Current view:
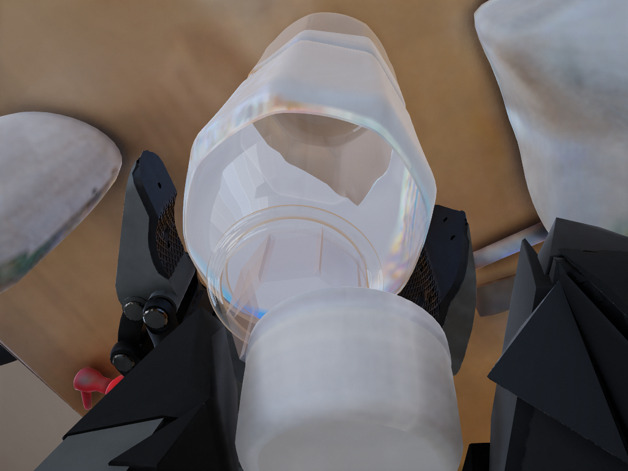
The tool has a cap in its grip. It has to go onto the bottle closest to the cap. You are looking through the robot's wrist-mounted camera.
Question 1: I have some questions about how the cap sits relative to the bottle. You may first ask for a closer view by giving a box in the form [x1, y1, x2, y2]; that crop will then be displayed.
[160, 111, 520, 471]
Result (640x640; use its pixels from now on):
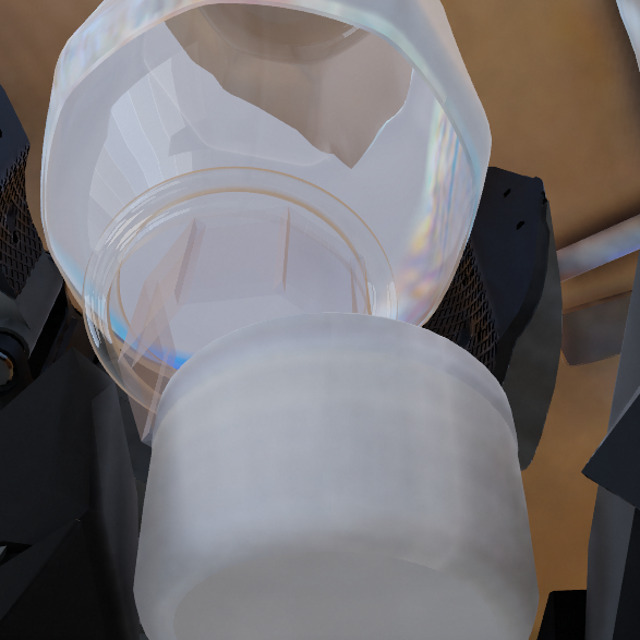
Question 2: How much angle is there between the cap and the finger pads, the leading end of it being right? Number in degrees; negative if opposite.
-0.4
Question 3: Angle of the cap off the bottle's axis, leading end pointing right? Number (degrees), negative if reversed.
-0.8
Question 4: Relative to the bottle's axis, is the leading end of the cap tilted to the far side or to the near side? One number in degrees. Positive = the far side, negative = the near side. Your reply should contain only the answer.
-12.2
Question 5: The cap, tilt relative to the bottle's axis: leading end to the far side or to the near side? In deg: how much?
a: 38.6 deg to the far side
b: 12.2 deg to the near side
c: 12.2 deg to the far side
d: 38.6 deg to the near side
b
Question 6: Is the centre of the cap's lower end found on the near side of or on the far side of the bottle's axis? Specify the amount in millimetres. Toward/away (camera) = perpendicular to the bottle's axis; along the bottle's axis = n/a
near side, 1 mm
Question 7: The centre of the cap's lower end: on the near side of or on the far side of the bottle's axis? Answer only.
near side
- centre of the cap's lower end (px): (332, 431)
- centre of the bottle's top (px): (251, 391)
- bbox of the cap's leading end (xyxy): [156, 309, 512, 527]
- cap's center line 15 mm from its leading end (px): (333, 602)
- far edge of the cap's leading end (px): (322, 527)
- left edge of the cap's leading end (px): (157, 423)
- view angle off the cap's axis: 53.4 deg
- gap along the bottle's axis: 6 mm
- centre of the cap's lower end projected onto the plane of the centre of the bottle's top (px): (332, 389)
